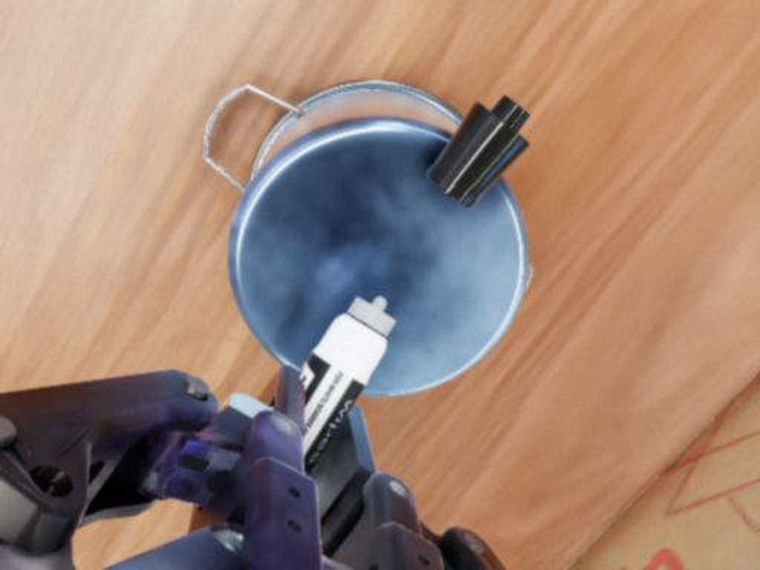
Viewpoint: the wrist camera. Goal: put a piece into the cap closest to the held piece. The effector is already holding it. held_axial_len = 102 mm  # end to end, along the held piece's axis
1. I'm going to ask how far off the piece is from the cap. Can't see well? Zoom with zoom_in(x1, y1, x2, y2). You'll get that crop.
zoom_in(170, 50, 580, 460)
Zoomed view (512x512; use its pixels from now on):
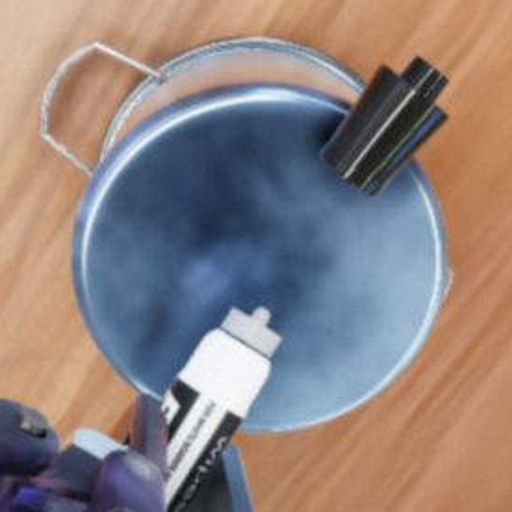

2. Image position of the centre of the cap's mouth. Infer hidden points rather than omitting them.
(347, 175)

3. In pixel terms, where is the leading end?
(266, 308)

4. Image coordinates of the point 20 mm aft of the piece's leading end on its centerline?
(218, 385)

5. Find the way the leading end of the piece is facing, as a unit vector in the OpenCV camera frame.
[0.53, -0.84, 0.07]

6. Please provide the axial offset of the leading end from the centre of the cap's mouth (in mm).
33.6

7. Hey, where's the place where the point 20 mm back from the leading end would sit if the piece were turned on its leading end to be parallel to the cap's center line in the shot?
(214, 373)

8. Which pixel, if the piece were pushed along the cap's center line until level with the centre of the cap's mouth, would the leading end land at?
(361, 190)

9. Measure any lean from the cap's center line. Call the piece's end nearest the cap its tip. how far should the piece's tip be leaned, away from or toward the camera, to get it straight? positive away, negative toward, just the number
-21°

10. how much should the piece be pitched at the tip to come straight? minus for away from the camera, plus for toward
+21°

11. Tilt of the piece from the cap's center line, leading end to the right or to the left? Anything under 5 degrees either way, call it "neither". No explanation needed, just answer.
Left

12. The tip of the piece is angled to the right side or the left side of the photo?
It is angled to the left side.

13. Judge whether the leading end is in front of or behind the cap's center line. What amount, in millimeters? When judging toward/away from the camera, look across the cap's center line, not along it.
Unclear from this view: somewhere between 15.0 mm in front and 2.0 mm in front. I'd look again from closer, or from another side.
